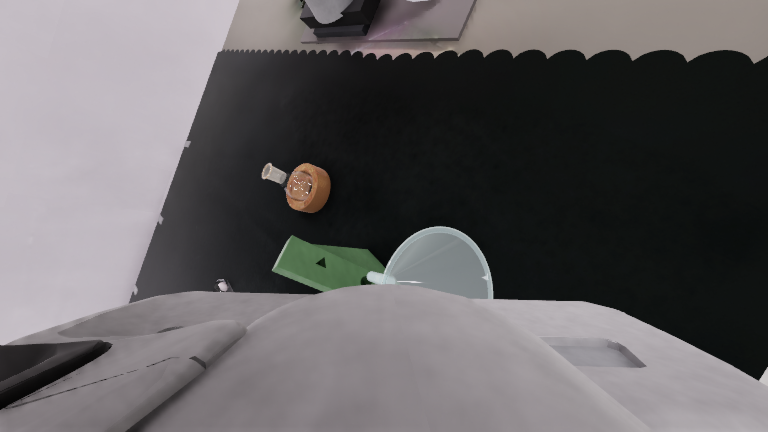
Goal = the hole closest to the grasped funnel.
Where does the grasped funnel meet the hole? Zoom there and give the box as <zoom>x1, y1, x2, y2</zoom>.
<zoom>320, 250, 420, 350</zoom>
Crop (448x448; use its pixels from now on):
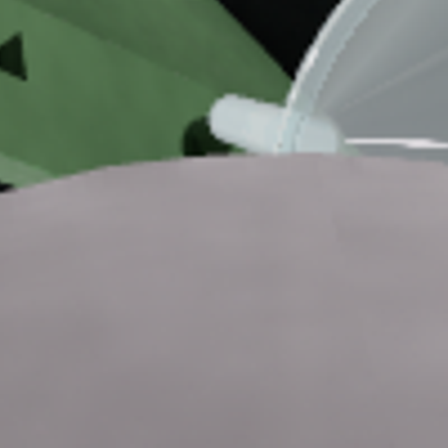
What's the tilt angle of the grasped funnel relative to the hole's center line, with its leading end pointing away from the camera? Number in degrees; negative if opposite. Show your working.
Leading end at (229, 118)
30 mm back along its center line: (291, 137)
If it were straight, that would be at (299, 97)
The difference has a component of 14.9 px closer to the camera
At about 4.18 px/mm, that's 14.9 / 4.18 = 3.6 mm
Its tail end leans asin(3.6 / 30) = 7° that way, so its leading end points farther from the camera
Answer: 7
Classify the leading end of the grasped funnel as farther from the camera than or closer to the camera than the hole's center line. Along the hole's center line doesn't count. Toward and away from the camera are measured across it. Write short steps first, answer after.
Leading end at (229, 118), hole at (206, 144)
Gap along the axis ≈ 3.2 mm
Pushed straight in, it lands at (223, 120)
Its miss has a component of 22.0 px farther from the camera
Scale that way ≈ 3.94 px/mm
Offset = 22.0 / 3.94 = 5.6 mm
Answer: Farther
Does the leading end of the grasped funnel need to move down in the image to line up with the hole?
Yes
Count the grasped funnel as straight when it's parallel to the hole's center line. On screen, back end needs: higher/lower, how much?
Higher, 14°
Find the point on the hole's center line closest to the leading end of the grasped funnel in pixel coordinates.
(213, 143)
